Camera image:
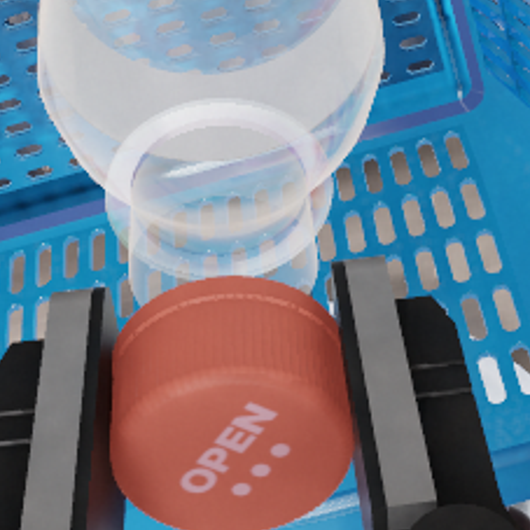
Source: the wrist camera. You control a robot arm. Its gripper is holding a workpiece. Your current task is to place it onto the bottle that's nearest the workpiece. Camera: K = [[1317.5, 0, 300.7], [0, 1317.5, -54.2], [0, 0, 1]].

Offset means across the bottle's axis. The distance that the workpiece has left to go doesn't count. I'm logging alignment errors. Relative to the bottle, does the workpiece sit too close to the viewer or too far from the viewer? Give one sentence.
It sits too far from the viewer.
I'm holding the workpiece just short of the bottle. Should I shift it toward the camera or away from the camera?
I should shift it toward the camera.
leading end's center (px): [229, 361]
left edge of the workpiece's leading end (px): [111, 369]
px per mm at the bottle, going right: 7.1
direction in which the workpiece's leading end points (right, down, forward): [-0.08, -0.49, 0.87]
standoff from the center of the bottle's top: 27 mm
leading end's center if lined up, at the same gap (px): [227, 341]
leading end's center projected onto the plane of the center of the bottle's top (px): [221, 216]
